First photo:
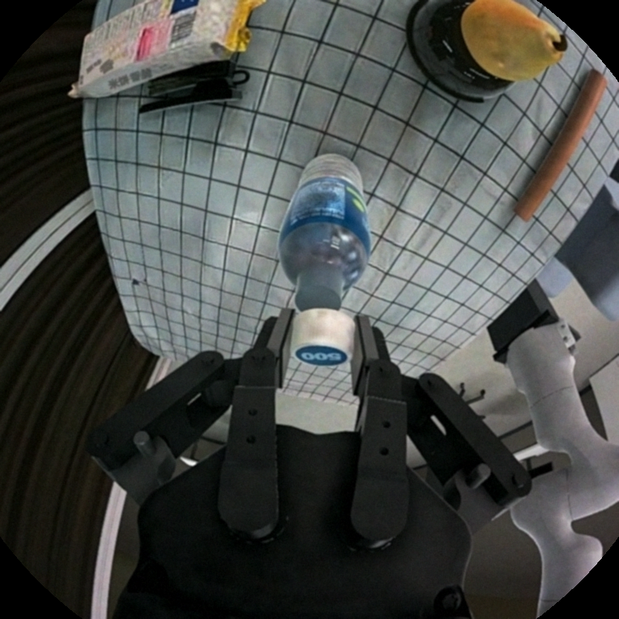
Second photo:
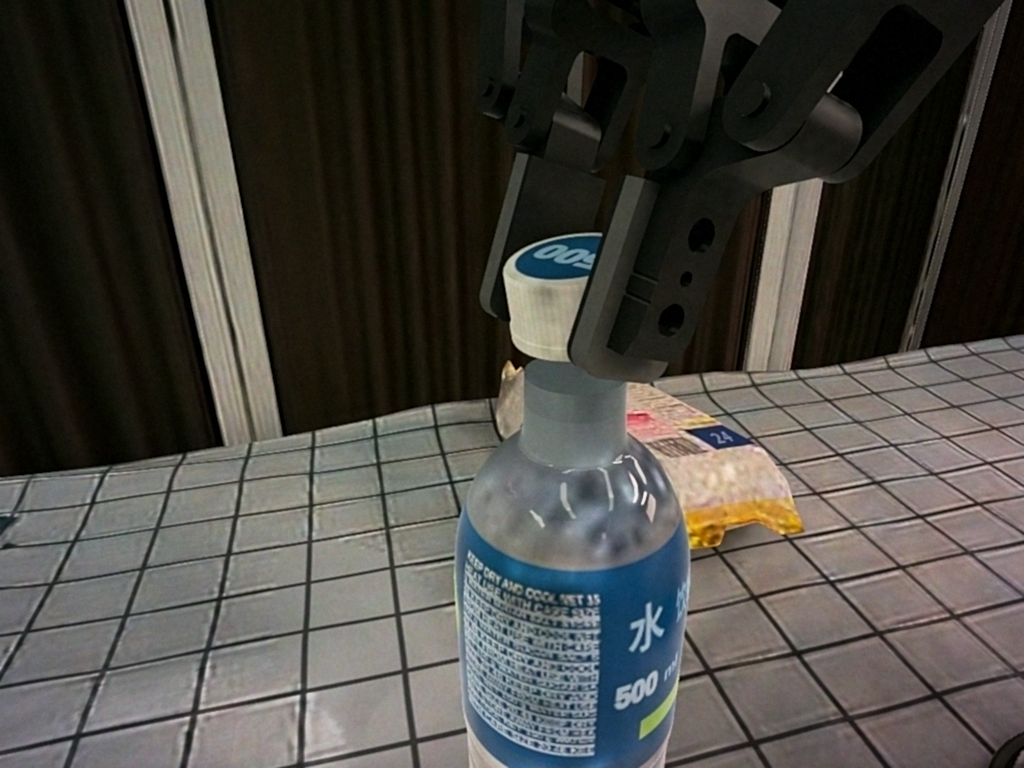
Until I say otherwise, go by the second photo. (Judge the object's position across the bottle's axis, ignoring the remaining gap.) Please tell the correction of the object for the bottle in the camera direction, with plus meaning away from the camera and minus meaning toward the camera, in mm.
+4.8 mm
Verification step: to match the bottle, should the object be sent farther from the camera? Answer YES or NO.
YES
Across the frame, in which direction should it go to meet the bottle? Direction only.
left
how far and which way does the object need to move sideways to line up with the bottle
0.8 mm left
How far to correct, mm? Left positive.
0.8 mm
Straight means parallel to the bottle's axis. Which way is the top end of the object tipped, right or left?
It's tipped left.
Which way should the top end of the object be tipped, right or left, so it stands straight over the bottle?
It should be tipped right.
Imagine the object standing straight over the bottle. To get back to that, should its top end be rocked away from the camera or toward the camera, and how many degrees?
Away from the camera, 6 degrees.
